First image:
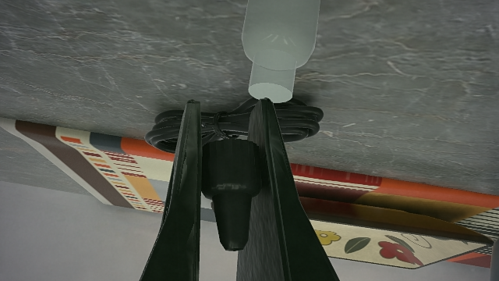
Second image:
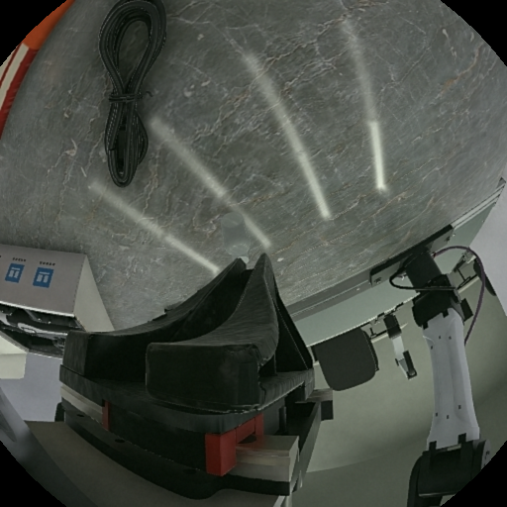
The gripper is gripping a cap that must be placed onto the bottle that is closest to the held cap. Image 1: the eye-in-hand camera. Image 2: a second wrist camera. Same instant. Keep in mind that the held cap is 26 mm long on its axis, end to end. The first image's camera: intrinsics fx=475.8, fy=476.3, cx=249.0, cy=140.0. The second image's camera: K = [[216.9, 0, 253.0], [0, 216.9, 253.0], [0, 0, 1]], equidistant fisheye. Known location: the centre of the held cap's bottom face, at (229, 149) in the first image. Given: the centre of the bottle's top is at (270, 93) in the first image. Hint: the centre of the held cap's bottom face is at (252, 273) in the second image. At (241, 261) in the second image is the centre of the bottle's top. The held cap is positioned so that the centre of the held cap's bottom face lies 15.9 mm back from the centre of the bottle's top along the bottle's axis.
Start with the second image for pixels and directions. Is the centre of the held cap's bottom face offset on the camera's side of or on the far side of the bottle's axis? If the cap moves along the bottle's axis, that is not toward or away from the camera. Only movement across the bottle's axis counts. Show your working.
The second image: leading end at (252, 273), bottle at (241, 261)
The first image: leading end at (229, 149), bottle at (270, 93)
Let g be the gap along the axis, d the offset away from the second image's camera, and s the offset to the right in the second image
s ≈ 5.8 mm
In the second image it looks 9.3 mm out along the axis: 0.83 g + 0.56 d - 0.01 s = 9.3
In the first image it looks 15.7 mm out along the axis: 0.9 g - 0.38 d - 0.2 s = 15.7
Solving: g = 15.9 mm, d = -6.8 mm
Answer: Camera's side

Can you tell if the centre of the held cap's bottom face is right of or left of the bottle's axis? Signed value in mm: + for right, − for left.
5.8

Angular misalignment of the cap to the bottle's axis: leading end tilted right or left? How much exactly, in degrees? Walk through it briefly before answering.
Leading end at (252, 273)
10 mm back along its center line: (253, 287)
If it were straight, that would be at (255, 286)
The difference has a component of 2.7 px left
At about 1.57 px/mm, that's 2.7 / 1.57 = 1.7 mm
Its back end leans asin(1.7 / 10) = 10° that way, so its leading end points right
Answer: 10° right

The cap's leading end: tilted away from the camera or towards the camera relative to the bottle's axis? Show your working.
If it were straight, the cap would be seen about 60° from end-on
It's seen about 67° from end-on
Its back end leans 67 - 60 = 7° away from the camera, so its leading end points towards the camera
Answer: Towards

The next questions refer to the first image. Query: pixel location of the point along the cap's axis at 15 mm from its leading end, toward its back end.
(232, 206)

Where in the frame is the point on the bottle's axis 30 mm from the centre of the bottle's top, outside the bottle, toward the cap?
(253, 205)

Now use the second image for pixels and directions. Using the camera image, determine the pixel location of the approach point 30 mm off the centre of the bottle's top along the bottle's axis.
(249, 298)

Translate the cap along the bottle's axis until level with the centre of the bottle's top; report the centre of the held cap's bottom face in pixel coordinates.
(247, 254)

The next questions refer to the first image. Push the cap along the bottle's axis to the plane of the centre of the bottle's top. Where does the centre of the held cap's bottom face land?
(239, 93)

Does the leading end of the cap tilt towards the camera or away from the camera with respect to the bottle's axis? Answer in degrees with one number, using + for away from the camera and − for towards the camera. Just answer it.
2

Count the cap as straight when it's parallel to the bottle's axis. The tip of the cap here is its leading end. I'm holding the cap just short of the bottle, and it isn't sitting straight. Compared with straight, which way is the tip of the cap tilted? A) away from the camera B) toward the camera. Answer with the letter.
A

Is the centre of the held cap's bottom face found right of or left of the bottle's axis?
Left

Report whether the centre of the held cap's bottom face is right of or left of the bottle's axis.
Left
